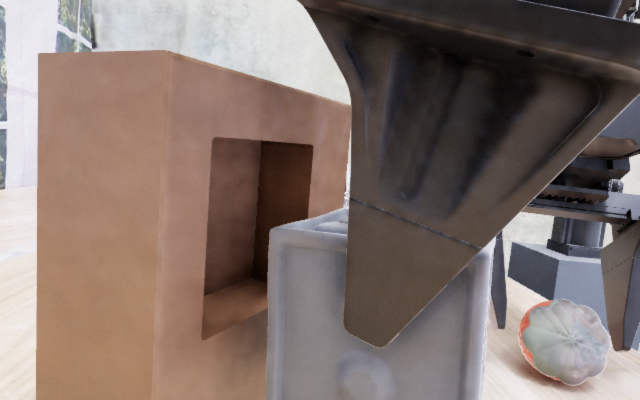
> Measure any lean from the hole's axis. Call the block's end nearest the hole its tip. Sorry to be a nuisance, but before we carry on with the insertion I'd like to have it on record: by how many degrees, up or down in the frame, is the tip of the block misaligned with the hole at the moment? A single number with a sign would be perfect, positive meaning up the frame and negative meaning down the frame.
-4.1°

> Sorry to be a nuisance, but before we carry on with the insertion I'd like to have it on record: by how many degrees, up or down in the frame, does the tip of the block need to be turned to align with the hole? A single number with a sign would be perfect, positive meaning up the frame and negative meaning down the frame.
+4.1°

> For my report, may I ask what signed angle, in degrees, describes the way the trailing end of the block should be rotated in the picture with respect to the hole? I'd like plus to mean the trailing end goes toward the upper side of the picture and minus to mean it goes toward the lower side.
-4.1°

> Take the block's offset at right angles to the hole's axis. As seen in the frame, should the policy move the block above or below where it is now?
Above

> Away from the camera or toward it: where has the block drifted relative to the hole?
Away from it

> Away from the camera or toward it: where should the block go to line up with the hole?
Toward it

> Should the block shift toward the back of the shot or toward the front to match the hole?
Toward the front

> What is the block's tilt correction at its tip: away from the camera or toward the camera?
The tip needs 3.2° away from the camera.

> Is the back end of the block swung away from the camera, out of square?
Yes
